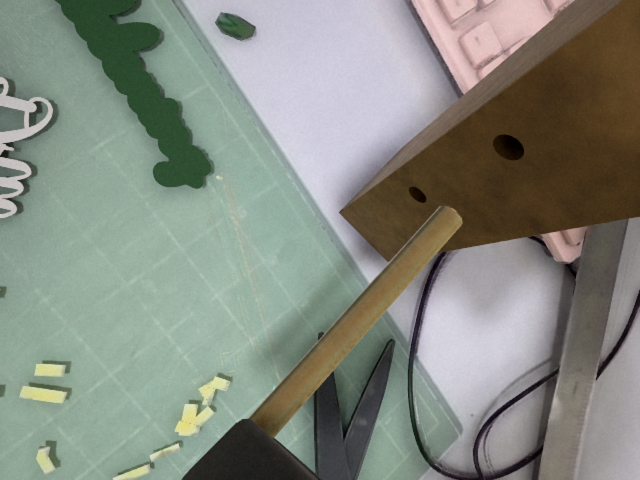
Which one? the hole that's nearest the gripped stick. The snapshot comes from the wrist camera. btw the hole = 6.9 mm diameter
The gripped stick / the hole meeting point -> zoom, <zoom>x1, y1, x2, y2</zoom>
<zoom>330, 40, 640, 350</zoom>
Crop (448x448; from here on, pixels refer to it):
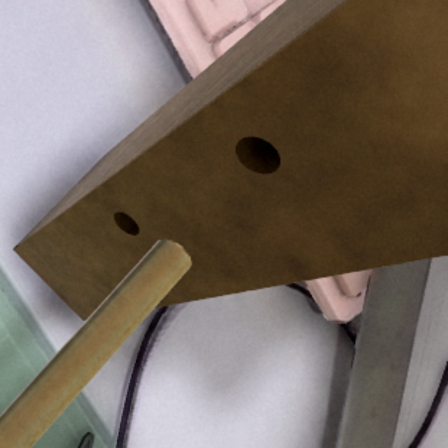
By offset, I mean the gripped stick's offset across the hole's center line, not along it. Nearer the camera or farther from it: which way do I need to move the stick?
Farther from it.
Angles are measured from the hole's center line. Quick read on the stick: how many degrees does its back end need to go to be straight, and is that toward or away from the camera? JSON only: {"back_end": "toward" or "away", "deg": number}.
{"back_end": "toward", "deg": 4.4}
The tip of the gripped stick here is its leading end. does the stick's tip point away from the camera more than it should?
no
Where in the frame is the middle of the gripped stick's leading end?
(176, 251)
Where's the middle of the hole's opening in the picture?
(257, 155)
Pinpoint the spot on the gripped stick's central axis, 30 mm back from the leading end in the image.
(24, 422)
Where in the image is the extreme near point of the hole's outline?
(269, 142)
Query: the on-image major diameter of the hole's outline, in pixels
48 px
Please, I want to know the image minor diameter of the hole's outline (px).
33 px
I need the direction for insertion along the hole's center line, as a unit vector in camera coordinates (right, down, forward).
[0.68, -0.70, 0.24]
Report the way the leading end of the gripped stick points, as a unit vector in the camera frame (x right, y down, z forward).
[0.68, -0.71, 0.16]
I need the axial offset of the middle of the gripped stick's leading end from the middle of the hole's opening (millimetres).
23 mm
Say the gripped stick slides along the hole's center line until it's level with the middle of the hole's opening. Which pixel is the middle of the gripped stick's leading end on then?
(271, 142)
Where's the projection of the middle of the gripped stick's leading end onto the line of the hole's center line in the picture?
(165, 260)
